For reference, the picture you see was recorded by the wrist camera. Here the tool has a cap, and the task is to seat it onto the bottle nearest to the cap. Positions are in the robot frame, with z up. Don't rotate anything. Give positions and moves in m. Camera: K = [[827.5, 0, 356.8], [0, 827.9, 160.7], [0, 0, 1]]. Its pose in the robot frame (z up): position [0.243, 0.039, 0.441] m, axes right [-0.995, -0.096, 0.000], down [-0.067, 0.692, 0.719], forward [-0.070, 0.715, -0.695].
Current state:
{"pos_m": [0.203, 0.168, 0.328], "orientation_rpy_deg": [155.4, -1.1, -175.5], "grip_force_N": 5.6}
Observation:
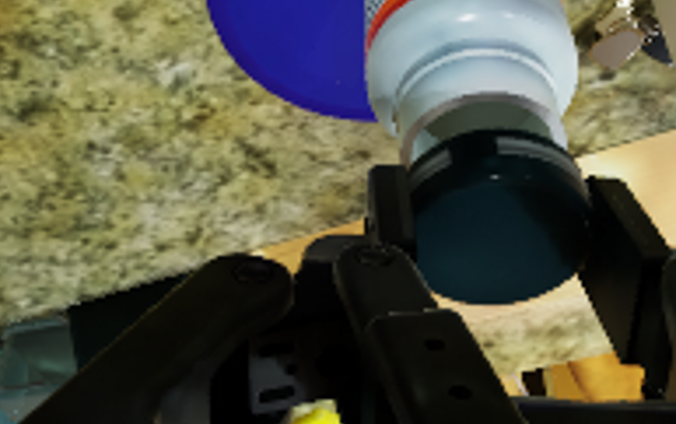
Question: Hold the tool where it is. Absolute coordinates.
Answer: [0.203, 0.168, 0.328]
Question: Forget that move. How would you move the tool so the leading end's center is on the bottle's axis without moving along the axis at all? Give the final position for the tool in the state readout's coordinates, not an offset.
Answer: [0.203, 0.167, 0.328]
